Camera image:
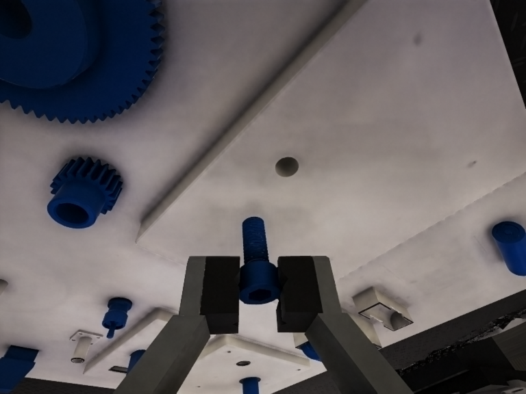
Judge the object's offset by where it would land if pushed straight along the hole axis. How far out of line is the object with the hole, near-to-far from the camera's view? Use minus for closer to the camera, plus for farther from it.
+11.0 mm

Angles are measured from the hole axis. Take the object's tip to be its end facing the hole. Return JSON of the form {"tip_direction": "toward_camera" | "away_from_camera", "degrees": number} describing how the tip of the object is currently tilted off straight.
{"tip_direction": "toward_camera", "degrees": 3}

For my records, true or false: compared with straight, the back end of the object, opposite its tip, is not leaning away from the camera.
False

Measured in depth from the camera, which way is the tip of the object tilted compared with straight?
Toward the camera

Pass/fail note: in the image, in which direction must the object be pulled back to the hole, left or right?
Right

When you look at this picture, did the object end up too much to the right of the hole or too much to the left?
left

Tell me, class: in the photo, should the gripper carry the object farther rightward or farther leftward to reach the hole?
It should carry it farther rightward.
